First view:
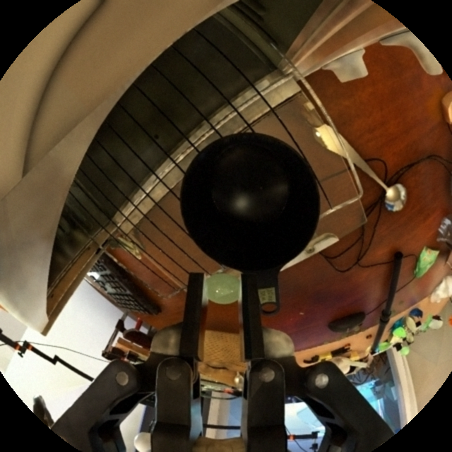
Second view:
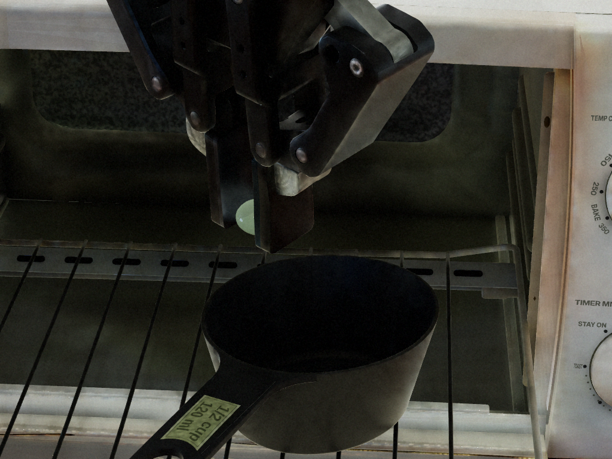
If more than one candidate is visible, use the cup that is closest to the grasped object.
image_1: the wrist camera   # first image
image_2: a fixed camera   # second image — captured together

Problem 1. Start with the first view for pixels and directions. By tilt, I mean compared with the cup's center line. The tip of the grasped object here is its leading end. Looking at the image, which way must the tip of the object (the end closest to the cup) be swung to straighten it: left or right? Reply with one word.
right

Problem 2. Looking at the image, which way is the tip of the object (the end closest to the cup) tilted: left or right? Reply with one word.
left

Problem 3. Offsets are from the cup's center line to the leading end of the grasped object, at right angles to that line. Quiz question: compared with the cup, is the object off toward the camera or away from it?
Away from it

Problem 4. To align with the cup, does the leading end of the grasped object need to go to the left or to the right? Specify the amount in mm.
Right, 12.2 mm

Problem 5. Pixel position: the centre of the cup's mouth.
(251, 216)

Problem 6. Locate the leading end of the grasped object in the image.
(223, 283)

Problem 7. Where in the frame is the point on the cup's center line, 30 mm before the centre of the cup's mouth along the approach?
(252, 251)

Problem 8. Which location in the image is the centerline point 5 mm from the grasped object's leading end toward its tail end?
(223, 291)

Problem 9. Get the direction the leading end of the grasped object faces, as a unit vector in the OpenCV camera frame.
[0.01, -0.54, 0.84]

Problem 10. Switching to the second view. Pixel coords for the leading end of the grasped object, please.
(261, 227)

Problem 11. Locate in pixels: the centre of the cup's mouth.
(321, 310)

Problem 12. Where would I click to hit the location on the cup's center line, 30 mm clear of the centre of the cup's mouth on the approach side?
(321, 235)

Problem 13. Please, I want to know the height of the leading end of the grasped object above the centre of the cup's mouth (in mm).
35.2 mm

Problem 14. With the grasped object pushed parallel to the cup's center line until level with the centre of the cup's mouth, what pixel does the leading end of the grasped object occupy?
(262, 316)

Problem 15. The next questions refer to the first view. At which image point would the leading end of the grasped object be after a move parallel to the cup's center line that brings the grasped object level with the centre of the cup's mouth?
(229, 239)
